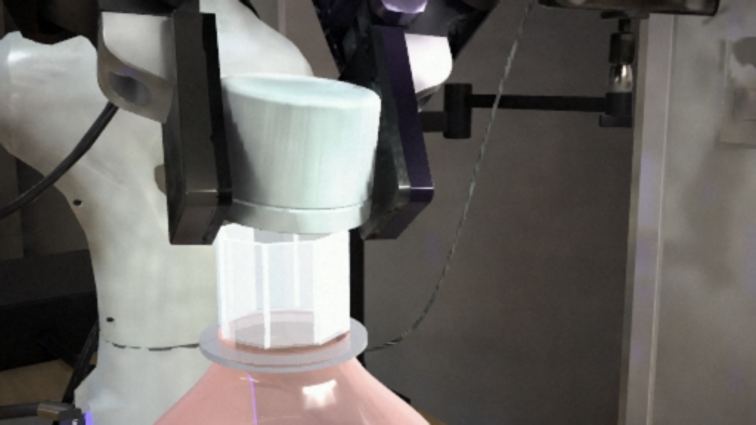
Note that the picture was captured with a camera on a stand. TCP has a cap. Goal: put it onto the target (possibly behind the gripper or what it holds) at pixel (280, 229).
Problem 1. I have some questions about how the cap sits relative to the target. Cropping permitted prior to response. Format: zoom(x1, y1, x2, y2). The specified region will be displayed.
zoom(110, 70, 410, 370)
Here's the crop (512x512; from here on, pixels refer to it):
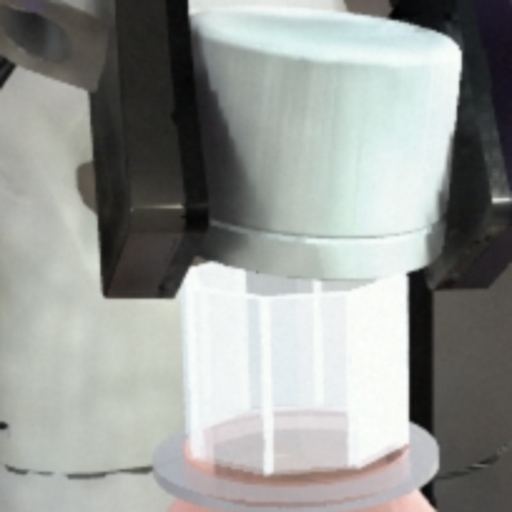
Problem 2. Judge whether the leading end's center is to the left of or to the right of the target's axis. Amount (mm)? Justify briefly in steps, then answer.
Leading end at (303, 233), target at (291, 272)
Gap along the axis ≈ 4.8 mm
Pushed straight on, it lands at (304, 276)
Its miss has a component of 13.1 px right
Scale that way ≈ 8.84 px/mm
Offset = 13.1 / 8.84 = 1.5 mm
So: Right, 1.5 mm
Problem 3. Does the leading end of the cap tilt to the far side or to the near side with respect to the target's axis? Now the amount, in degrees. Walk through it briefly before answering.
If it were straight, the cap would be seen about 80° from end-on
It's seen about 73° from end-on
Its tail end leans 80 - 73 = 7° to the near side, so its leading end points to the far side
So: Far side, 7°
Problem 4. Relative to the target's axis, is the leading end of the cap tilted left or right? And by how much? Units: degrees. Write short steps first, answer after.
Leading end at (303, 233)
20 mm back along its center line: (319, 57)
If it were straight, that would be at (300, 54)
The difference has a component of 19.0 px right
At about 9.23 px/mm, that's 19.0 / 9.23 = 2.1 mm
Its tail end leans asin(2.1 / 20) = 6° that way, so its leading end points left
So: Left, 6°
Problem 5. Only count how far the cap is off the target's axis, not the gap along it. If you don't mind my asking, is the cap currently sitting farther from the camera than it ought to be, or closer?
closer
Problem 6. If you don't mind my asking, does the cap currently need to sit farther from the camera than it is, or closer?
farther
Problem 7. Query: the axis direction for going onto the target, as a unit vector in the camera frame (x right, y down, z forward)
[0.00, 0.98, 0.17]
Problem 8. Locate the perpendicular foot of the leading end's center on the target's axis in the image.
(290, 230)
